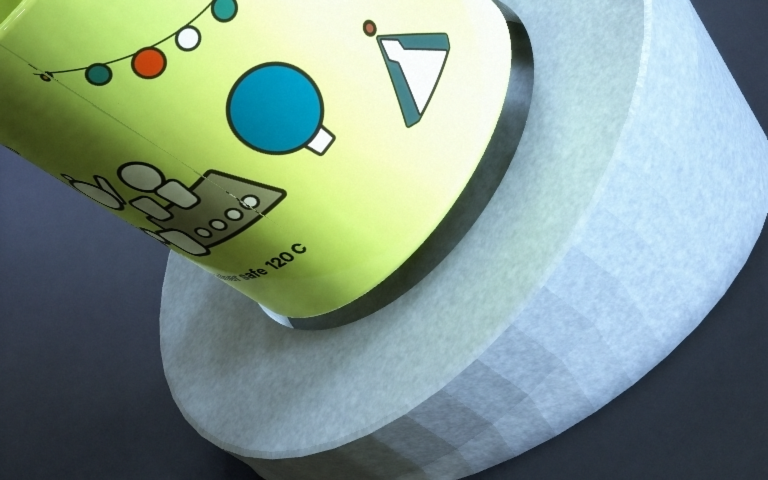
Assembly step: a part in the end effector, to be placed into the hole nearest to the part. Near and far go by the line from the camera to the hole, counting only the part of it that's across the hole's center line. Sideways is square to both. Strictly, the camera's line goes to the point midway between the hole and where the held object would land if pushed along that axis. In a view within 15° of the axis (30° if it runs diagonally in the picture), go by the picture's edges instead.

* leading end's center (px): (378, 154)
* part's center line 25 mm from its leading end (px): (293, 94)
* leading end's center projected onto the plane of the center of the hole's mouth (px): (394, 166)
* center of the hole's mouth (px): (382, 157)
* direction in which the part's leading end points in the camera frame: [0.73, 0.50, 0.47]
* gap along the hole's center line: 5 mm
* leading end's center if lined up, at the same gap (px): (367, 146)
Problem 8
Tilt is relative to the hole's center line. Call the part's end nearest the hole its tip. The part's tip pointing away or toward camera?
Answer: toward
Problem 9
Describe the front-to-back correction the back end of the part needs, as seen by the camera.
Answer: Leaning toward the camera
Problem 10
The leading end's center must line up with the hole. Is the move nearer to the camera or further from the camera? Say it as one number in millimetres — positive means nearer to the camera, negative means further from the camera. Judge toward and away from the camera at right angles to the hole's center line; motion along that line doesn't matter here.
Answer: -6
